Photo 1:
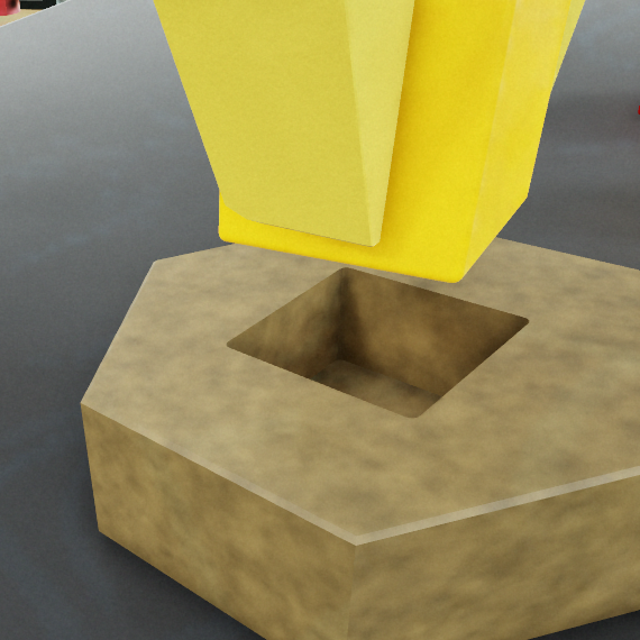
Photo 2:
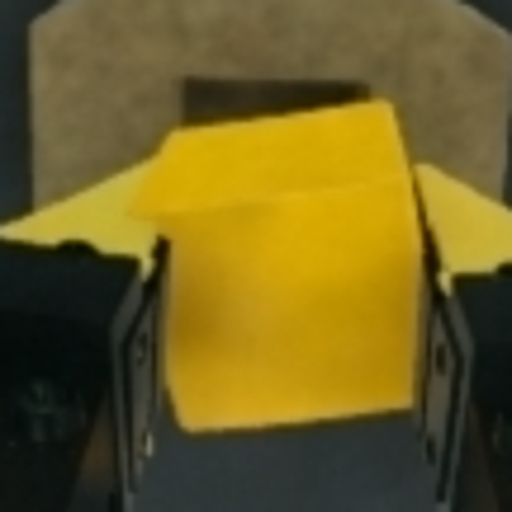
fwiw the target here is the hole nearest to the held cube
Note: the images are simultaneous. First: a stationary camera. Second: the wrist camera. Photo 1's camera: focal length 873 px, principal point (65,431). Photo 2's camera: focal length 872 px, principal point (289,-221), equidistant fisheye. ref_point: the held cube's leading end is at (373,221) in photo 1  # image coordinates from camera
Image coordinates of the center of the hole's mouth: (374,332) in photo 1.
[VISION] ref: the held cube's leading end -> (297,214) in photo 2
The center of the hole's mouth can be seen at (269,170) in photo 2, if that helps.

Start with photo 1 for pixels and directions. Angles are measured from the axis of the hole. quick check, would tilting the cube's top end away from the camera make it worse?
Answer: yes

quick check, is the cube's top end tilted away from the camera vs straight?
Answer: yes

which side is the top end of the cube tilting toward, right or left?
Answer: right

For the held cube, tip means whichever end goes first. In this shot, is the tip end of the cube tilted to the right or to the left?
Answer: It's tilted to the left.

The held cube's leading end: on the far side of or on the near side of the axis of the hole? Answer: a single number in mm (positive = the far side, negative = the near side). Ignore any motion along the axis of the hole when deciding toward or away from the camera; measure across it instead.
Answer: -3.6

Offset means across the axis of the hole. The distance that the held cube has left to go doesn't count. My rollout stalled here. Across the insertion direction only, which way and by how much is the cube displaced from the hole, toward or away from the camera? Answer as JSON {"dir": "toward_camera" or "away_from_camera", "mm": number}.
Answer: {"dir": "toward_camera", "mm": 3.6}

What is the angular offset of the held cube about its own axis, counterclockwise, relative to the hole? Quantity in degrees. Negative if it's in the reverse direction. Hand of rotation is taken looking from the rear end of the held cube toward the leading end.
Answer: 12
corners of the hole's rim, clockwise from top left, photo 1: (222,345), (344,266), (532,319), (414,420)
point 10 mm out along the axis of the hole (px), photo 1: (380,270)
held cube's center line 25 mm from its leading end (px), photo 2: (290,298)
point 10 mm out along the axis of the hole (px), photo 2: (269,194)
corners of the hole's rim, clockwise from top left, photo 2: (172,75), (371,81), (361,255), (171,250)
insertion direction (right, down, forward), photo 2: [-0.03, 0.09, 1.00]
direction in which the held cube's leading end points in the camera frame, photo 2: [0.04, 0.10, 0.99]
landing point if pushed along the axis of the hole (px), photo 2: (293,168)
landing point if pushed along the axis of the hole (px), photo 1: (363,345)

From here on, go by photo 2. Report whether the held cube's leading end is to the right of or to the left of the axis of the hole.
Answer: right

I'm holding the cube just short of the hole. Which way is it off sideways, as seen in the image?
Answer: Right.
